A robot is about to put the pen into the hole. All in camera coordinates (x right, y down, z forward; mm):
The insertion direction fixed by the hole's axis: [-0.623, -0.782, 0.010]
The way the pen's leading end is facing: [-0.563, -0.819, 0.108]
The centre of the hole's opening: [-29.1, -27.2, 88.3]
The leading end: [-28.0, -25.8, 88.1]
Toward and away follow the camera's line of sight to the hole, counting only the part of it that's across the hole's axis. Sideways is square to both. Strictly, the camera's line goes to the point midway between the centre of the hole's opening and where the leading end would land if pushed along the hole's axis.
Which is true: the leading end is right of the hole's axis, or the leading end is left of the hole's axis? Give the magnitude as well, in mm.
left, 0.1 mm
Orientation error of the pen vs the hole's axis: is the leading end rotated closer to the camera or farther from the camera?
farther
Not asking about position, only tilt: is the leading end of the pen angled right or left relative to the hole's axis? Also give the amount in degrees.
right, 4°
